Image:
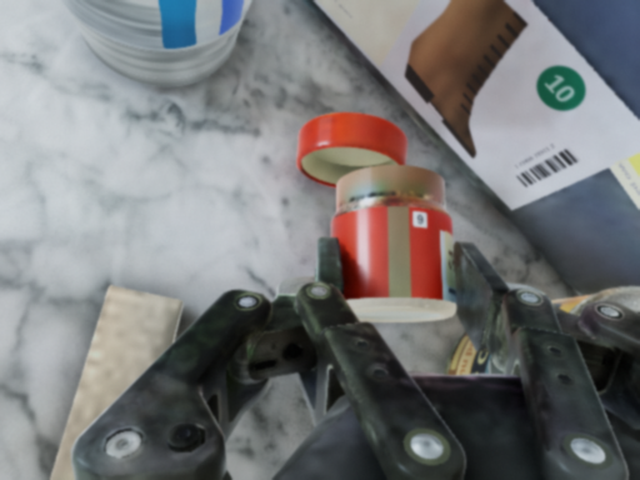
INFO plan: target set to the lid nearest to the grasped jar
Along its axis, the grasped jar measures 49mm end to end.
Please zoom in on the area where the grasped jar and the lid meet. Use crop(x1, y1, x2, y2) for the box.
crop(240, 50, 530, 340)
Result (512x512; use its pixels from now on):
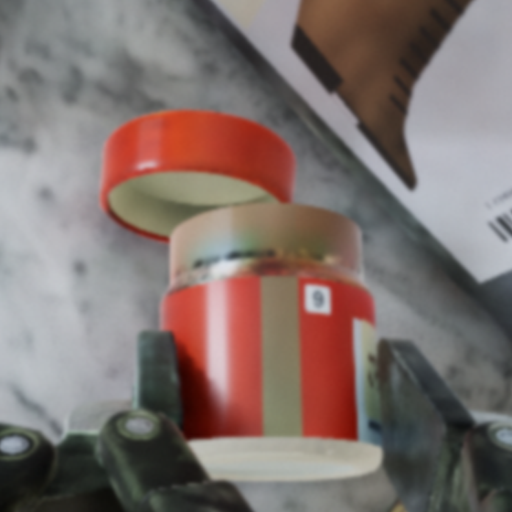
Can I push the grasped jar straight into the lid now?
No. Tilt the grasped jar's rear end 4 degrees left, pivoting on its leading end. Shift the grasped jar 15.6 mm left and 6.1 mm farther from the camera. Then push it straight in.
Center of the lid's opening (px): x=194, y=212
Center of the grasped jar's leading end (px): x=264, y=240
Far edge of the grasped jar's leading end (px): x=258, y=271
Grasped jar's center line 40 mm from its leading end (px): x=267, y=426
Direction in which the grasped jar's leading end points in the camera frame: [0.02, -0.97, 0.25]
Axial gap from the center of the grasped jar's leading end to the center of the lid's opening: 8.3 mm
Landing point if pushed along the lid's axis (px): x=266, y=204
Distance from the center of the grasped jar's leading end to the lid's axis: 16.7 mm
